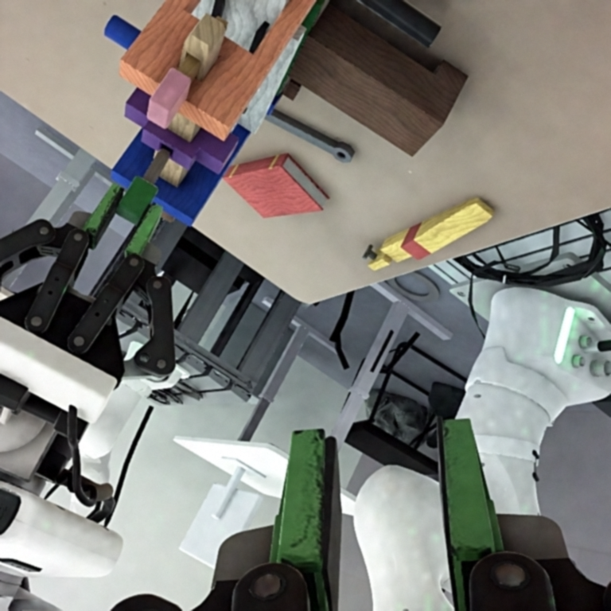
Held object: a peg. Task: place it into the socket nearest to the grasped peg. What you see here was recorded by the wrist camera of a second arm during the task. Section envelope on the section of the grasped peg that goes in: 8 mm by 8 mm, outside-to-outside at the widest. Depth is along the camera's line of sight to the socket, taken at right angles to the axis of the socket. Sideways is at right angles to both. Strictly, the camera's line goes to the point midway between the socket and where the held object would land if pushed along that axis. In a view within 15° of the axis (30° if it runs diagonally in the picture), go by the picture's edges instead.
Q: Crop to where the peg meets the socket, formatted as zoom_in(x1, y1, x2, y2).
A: zoom_in(110, 100, 210, 200)
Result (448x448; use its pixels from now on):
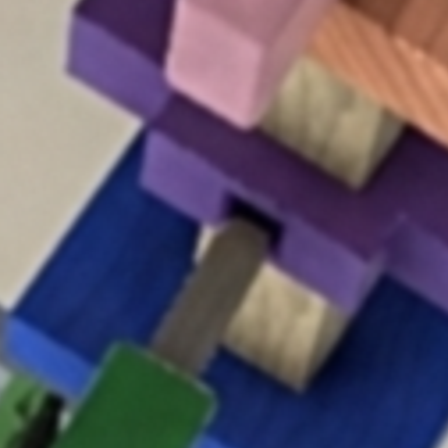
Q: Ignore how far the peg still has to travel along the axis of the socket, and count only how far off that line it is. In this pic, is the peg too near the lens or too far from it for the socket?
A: Too near
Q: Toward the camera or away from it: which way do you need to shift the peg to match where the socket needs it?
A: Away
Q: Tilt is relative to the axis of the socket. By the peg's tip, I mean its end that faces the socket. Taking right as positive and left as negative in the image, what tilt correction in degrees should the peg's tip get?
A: 4°
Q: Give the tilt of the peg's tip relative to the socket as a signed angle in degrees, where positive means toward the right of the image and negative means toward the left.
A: -4°
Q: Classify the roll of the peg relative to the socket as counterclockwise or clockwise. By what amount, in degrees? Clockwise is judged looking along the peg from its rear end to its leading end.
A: Hard to tell from this view: somewhere between 20 deg clockwise and 9 deg counterclockwise. A closer look or another angle would help.
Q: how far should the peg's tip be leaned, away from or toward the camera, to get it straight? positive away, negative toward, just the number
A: -4°
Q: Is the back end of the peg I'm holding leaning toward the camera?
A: Yes.
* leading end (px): (249,231)
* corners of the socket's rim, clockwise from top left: (227,191), (284,226), (277,255), (221,220)
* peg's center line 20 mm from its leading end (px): (186,340)
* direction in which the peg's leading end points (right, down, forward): [0.37, -0.84, 0.39]
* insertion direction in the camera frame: [0.45, -0.82, 0.35]
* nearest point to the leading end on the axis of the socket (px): (240,241)
